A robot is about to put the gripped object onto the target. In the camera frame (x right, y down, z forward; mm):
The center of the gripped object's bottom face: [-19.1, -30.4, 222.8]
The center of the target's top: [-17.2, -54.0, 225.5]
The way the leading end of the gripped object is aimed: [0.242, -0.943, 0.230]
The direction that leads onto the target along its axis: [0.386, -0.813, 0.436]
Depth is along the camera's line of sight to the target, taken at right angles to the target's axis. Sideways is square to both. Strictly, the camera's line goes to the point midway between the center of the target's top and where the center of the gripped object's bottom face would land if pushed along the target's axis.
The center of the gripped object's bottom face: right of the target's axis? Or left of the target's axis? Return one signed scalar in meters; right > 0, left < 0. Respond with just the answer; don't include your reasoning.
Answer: 0.010

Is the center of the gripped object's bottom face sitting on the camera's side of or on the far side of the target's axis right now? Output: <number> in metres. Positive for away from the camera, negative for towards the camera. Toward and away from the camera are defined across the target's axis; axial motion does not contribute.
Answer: 0.006

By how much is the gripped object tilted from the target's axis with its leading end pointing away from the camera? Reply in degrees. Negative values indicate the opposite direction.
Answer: -10

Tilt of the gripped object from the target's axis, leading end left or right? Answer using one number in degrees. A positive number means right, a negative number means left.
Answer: -13
